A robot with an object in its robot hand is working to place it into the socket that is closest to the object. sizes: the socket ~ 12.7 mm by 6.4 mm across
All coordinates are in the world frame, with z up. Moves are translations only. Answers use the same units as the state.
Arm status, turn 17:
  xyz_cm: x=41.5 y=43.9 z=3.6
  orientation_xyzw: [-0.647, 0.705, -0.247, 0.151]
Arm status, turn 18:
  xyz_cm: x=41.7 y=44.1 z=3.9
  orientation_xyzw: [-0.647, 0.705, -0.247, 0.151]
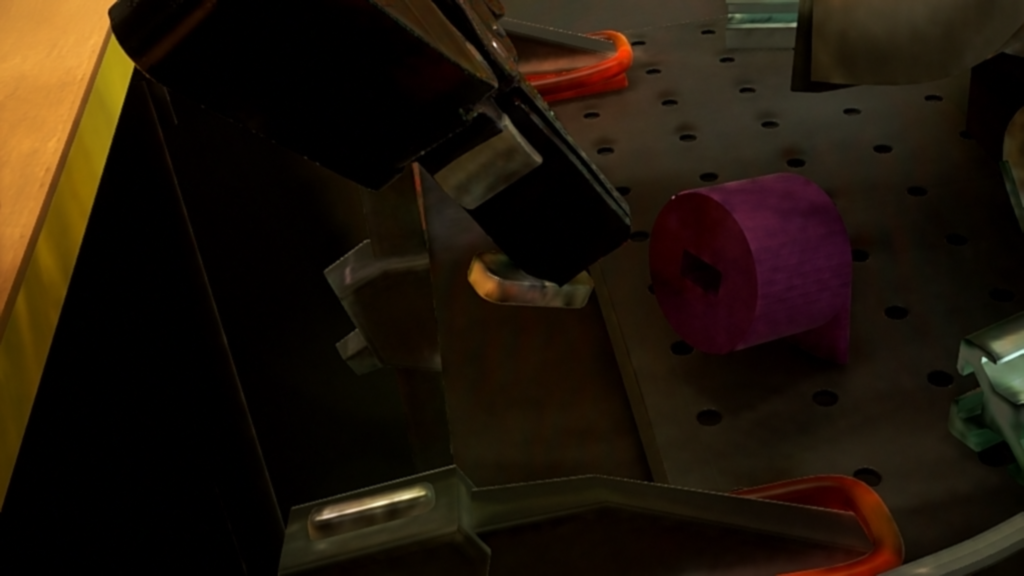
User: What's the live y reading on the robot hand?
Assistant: 44.1
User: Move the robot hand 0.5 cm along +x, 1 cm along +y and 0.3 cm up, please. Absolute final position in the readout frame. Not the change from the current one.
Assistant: x=42.2 y=45.1 z=4.2
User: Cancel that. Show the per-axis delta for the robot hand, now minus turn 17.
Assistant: x=0.2 y=0.2 z=0.3
